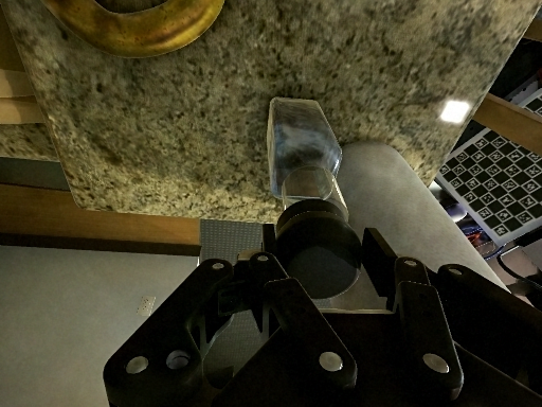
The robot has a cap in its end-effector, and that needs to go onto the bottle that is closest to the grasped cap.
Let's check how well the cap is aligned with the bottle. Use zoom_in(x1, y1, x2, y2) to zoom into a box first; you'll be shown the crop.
zoom_in(230, 180, 370, 320)
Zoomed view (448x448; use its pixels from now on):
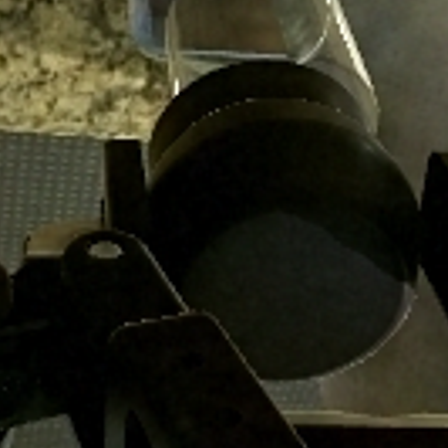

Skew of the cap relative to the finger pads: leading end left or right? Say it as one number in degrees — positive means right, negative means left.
0

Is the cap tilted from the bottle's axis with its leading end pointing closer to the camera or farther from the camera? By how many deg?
10 degrees farther

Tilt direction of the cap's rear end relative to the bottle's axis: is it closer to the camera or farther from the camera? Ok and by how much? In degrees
10 degrees closer
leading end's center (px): (258, 157)
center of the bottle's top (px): (279, 136)
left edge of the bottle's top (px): (183, 158)
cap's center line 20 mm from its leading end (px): (271, 216)
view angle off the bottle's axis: 45 degrees
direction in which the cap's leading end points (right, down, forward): [-0.01, -0.49, 0.87]
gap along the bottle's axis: 5.4 mm
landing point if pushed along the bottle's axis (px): (254, 139)
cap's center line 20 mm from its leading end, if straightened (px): (274, 229)
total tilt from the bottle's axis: 10 degrees
